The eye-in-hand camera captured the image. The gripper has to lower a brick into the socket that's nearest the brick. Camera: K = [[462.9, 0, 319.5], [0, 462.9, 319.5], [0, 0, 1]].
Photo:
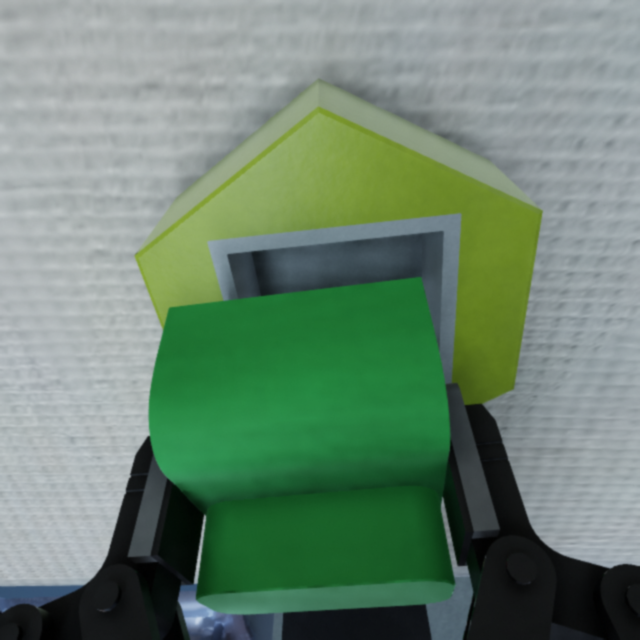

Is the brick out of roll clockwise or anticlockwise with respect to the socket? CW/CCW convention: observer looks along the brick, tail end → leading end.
Anticlockwise
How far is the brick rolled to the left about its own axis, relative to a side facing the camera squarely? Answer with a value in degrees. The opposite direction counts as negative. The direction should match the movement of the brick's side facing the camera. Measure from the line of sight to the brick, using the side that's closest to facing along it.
8
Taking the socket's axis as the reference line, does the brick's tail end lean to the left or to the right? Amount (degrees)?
Right, 1 degree
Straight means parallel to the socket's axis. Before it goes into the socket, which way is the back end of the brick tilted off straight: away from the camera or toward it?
The back end is tilted 15° away from the camera.
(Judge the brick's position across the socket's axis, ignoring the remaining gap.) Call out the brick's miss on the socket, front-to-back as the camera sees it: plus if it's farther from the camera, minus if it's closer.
-3.9 mm
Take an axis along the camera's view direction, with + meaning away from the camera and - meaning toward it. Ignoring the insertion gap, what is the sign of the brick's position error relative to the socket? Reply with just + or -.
-
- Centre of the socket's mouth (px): (343, 330)
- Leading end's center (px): (312, 365)
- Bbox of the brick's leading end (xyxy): [168, 276, 421, 425]
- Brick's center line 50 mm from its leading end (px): (315, 549)
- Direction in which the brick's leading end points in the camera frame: [-0.03, -0.76, 0.65]
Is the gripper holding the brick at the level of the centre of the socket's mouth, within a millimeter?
No
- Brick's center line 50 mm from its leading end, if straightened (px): (309, 524)
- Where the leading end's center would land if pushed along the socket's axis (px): (313, 321)
